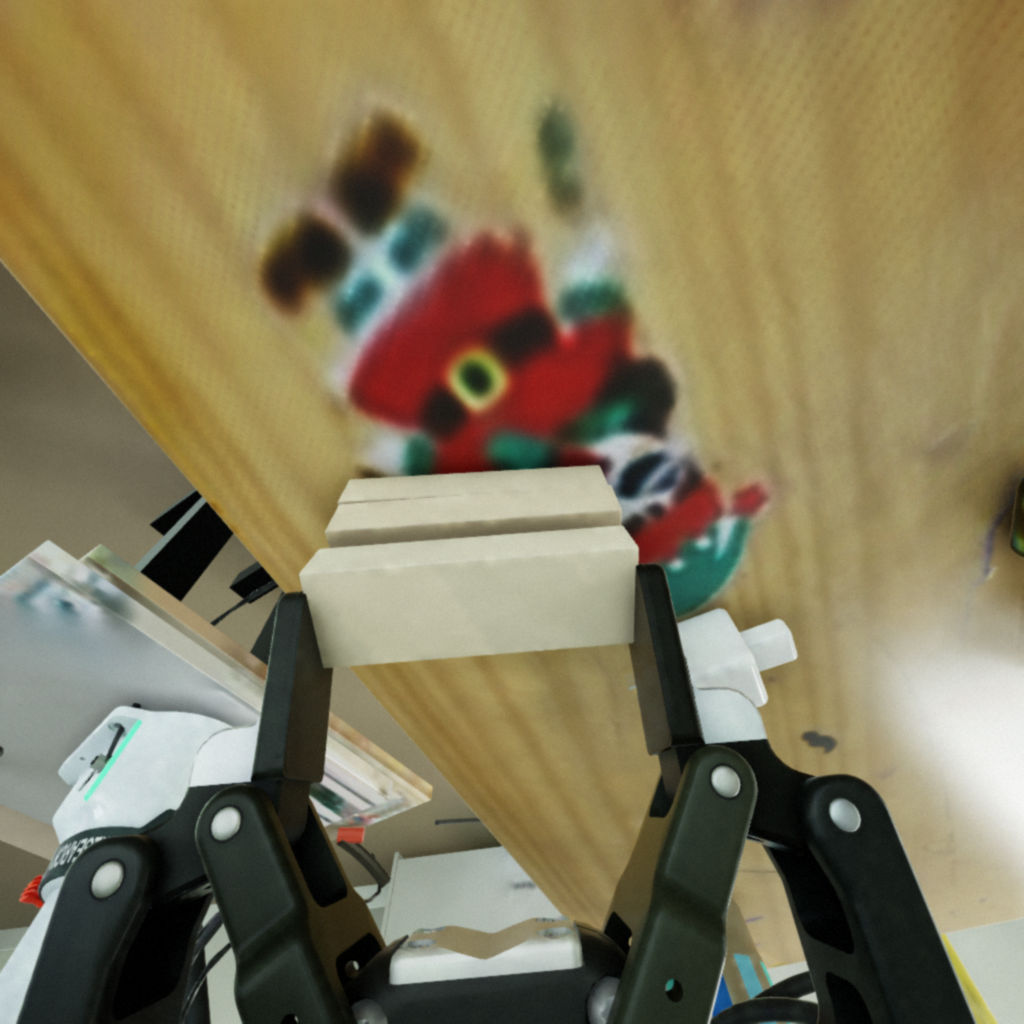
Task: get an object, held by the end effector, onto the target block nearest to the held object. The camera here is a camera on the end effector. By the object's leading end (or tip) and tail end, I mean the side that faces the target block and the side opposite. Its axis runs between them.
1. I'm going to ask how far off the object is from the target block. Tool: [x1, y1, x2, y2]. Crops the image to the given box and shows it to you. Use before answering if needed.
[90, 210, 690, 810]
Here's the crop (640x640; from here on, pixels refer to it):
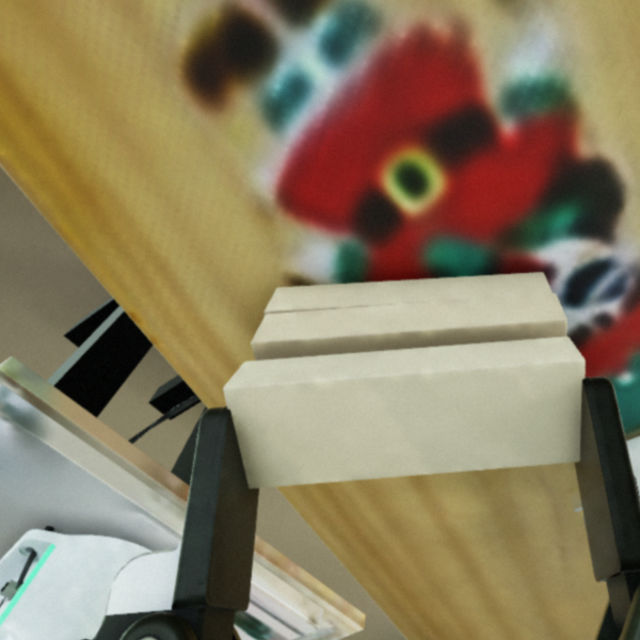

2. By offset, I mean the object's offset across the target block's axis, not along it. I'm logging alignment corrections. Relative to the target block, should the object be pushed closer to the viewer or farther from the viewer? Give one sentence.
It should be pushed closer to the viewer.

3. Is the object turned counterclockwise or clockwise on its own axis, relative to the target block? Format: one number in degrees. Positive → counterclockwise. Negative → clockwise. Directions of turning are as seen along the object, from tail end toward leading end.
0

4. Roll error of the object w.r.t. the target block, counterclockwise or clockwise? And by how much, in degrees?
0°

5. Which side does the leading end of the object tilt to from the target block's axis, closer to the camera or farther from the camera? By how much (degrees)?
12° farther

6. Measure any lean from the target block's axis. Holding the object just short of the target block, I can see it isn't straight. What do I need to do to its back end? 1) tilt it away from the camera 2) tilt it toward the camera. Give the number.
1

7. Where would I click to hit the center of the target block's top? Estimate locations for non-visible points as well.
[413, 372]

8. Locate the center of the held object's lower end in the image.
[412, 396]

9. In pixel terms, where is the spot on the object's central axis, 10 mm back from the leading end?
[410, 417]

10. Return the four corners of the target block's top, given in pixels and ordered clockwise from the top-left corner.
[247, 341], [569, 317], [565, 400], [272, 422]

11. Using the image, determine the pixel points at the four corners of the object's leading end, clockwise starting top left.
[243, 360], [569, 335], [568, 430], [263, 454]

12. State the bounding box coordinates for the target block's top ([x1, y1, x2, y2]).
[247, 317, 569, 422]

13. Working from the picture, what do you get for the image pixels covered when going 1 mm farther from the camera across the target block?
3.3

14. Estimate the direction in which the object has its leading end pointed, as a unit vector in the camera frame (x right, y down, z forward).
[-0.04, -0.32, 0.95]

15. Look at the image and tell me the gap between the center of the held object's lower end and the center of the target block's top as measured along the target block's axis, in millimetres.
6.5

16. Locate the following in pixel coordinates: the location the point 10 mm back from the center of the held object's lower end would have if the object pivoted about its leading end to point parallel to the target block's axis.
[410, 425]

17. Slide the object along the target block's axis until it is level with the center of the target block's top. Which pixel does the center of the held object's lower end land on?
[412, 380]
